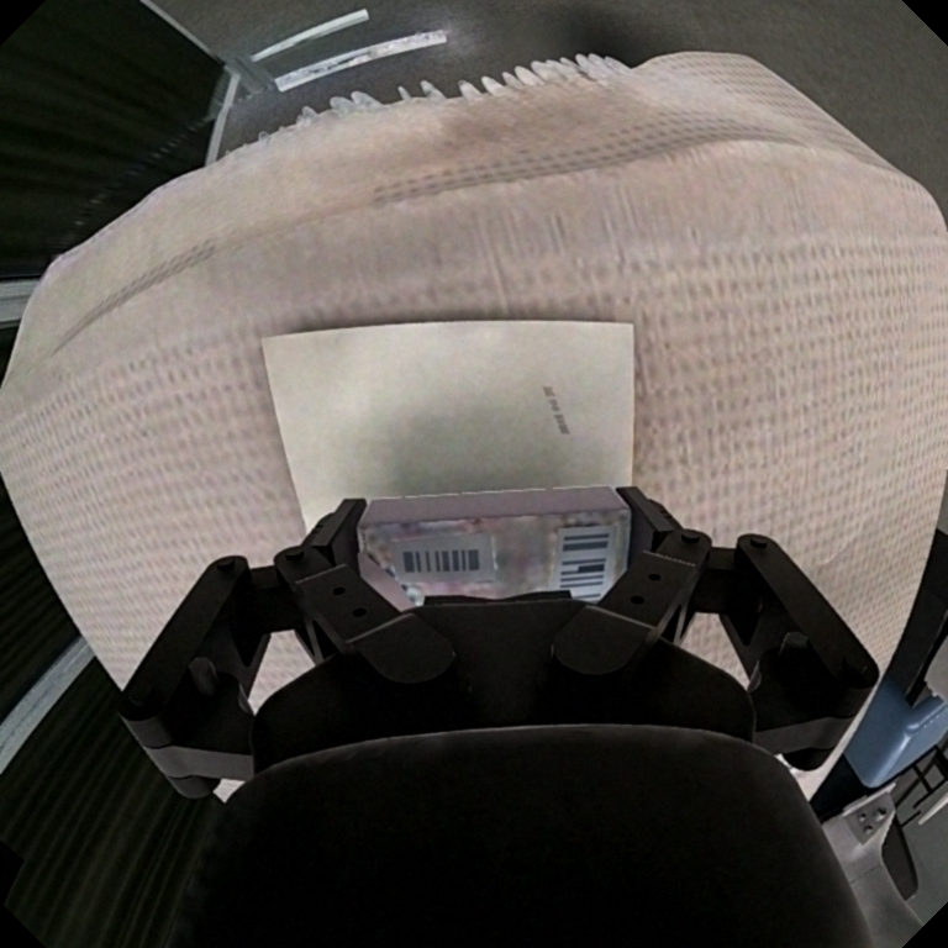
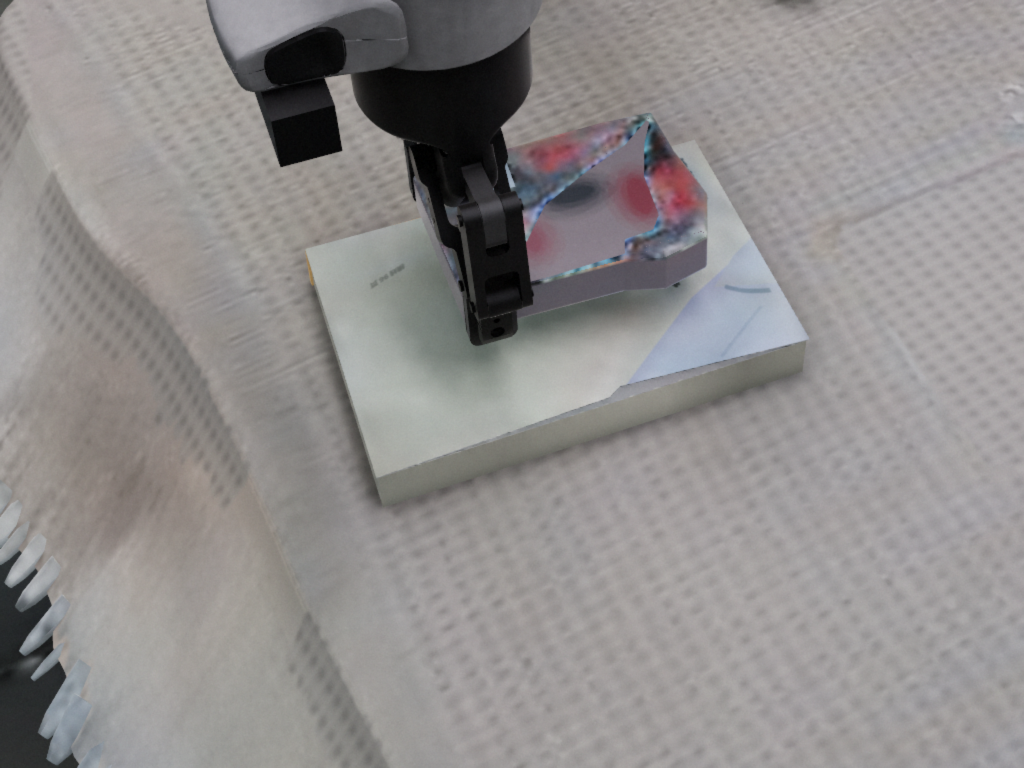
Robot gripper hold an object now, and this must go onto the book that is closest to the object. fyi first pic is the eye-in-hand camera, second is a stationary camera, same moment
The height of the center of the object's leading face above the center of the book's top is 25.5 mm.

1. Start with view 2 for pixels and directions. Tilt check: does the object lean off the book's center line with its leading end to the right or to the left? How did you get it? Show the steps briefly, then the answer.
Leading end at (570, 239)
20 mm back along its center line: (568, 209)
If it were straight, that would be at (569, 209)
The difference has a component of 1.2 px to the left
At about 2.2 px/mm, that's 1.2 / 2.2 = 0.5 mm
Its rear end leans asin(0.5 / 20) = 1° that way, so its leading end points to the right
Answer: right

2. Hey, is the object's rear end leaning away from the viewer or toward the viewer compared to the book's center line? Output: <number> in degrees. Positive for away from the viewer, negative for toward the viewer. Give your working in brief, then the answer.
Leading end at (570, 239)
20 mm back along its center line: (568, 209)
If it were straight, that would be at (569, 209)
The difference has a component of 0.4 px away from the viewer
At about 1.6 px/mm, that's 0.4 / 1.6 = 0.2 mm
Its rear end leans asin(0.2 / 20) = 1° that way, so its leading end points toward the viewer
Answer: 1

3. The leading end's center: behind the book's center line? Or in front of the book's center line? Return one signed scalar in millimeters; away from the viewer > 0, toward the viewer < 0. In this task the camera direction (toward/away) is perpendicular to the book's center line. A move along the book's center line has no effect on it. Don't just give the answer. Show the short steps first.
View 2: leading end at (570, 239), book at (545, 297)
View 1: leading end at (488, 632), book at (466, 567)
Let g be the gap along the axis, d the offset away from view 2's camera, and s the offset to the right in view 2
s ≈ 12.3 mm
In view 2 it looks 26.2 mm out along the axis: 0.65 g + 0.76 d - 0.01 s = 26.2
In view 1 it looks 9.5 mm across the axis (right is positive): 0.97 d - 0.22 s = 9.5
Solving: g = 25.8 mm, d = 12.6 mm
Answer: 12.6
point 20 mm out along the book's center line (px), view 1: (465, 594)
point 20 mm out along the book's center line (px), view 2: (544, 268)
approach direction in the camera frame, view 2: [0.03, 0.62, 0.78]
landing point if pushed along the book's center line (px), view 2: (570, 276)
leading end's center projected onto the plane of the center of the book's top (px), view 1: (487, 595)
